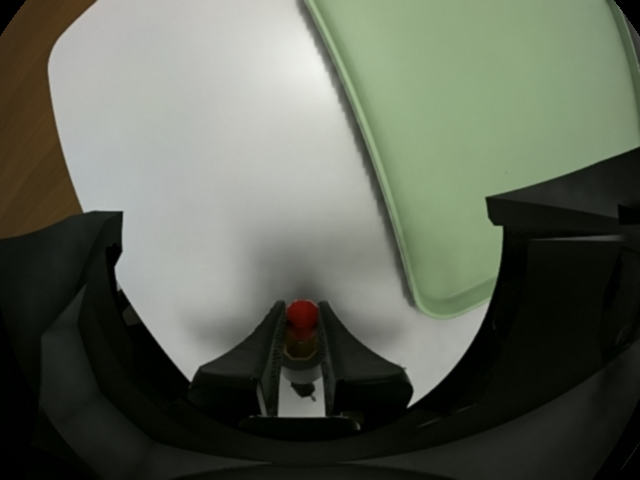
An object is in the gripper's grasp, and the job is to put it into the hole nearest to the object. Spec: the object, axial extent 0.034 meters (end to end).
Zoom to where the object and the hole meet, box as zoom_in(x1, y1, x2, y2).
zoom_in(250, 280, 350, 380)
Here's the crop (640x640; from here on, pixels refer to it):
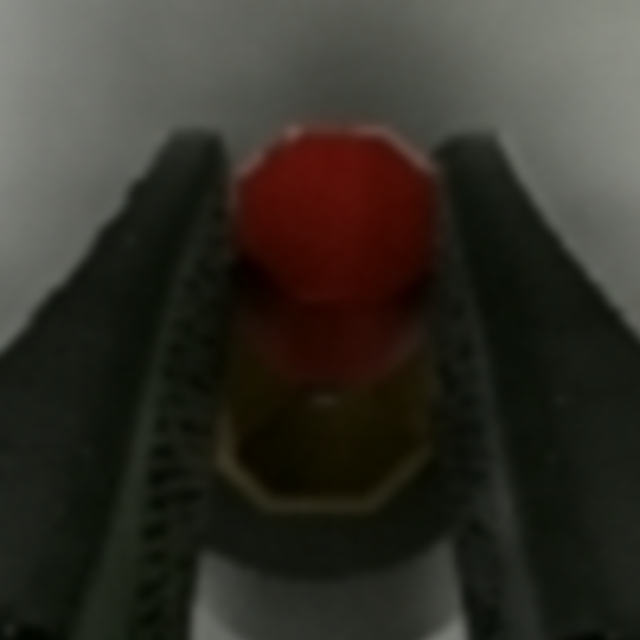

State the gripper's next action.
Tilt the object's rear end 6° left, pivoting on its leading end. Then slide it straight in.

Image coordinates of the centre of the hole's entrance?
(320, 399)

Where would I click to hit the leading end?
(323, 396)

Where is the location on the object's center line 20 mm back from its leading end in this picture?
(333, 297)

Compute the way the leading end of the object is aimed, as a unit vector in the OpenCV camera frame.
[-0.10, 0.74, 0.67]

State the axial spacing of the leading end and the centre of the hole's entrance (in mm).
2.4

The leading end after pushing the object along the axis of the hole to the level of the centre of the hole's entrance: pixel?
(324, 406)
